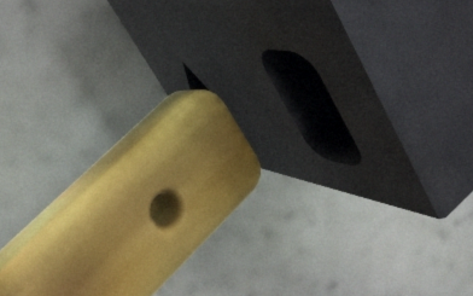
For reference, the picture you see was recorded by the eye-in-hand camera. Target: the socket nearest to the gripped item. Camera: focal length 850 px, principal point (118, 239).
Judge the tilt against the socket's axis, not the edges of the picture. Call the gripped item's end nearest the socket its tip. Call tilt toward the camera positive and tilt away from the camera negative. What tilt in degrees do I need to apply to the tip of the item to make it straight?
+7°
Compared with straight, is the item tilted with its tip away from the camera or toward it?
It's tilted with its tip away from the camera.
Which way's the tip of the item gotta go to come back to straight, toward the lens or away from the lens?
Toward
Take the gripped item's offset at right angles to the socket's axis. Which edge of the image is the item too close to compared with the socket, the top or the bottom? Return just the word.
top
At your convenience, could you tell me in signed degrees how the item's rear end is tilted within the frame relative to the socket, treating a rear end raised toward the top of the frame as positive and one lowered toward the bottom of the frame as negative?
-3°
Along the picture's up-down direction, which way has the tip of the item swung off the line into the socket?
Upward
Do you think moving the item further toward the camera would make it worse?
No
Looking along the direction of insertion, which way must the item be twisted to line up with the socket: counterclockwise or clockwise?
clockwise
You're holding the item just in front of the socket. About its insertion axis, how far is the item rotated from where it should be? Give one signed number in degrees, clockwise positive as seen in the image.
-2°
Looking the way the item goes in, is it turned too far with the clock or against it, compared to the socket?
Against it
